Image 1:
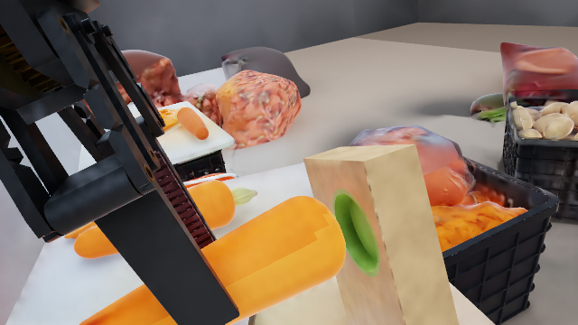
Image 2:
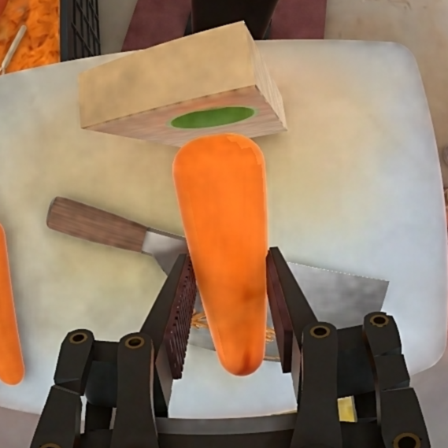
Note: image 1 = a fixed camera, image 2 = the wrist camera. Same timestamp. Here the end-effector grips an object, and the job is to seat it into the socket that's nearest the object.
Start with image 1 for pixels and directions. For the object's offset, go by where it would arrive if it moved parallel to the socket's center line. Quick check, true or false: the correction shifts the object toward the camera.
False

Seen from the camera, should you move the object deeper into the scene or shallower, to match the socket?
Deeper

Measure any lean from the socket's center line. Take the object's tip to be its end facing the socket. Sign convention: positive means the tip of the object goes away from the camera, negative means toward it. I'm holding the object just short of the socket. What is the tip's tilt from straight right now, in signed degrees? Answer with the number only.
-5.7

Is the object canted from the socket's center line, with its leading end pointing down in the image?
No

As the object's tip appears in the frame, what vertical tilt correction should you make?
Tip tilted down
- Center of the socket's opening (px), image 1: (354, 232)
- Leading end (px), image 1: (335, 224)
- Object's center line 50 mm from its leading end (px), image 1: (249, 268)
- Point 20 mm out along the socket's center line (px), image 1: (321, 244)
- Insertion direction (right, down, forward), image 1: [0.92, -0.29, 0.27]
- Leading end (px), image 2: (214, 134)
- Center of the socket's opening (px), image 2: (212, 118)
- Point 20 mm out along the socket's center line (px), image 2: (218, 156)
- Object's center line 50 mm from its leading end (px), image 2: (226, 232)
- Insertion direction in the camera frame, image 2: [-0.14, -0.99, 0.08]
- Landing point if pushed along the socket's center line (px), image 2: (211, 115)
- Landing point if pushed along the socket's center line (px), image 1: (352, 218)
